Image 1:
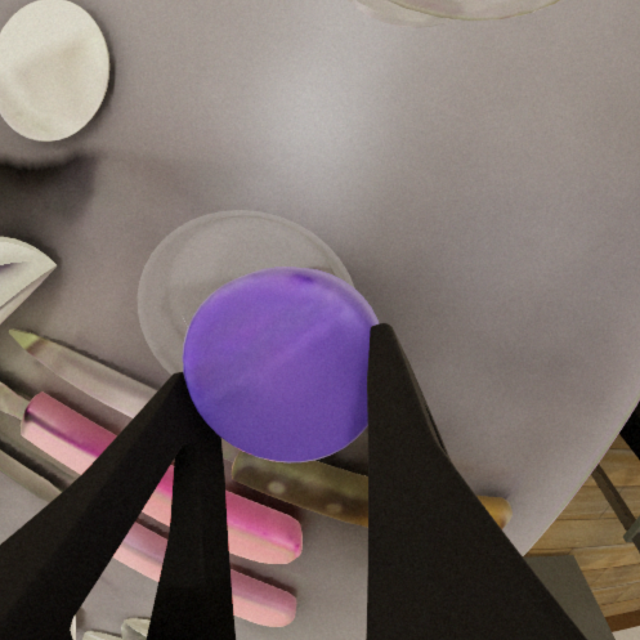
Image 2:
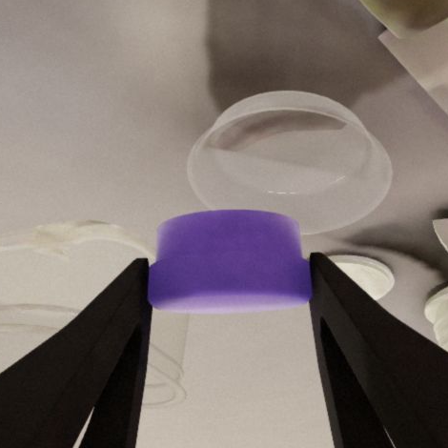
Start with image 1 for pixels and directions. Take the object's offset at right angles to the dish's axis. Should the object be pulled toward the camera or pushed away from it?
pushed
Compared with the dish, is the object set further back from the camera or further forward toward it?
Further forward
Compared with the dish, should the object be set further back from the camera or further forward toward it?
Further back
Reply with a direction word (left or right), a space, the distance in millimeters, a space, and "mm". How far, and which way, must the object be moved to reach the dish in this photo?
left 14 mm
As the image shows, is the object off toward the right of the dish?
Yes
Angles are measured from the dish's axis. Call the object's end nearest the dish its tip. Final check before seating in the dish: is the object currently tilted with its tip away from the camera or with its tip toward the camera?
It is tilted with its tip 11° away from the camera.
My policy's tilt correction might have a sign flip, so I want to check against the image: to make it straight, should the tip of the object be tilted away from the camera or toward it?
The tip should be tilted toward the camera.
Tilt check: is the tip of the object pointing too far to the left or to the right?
right
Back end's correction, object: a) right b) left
a
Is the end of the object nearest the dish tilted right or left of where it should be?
right
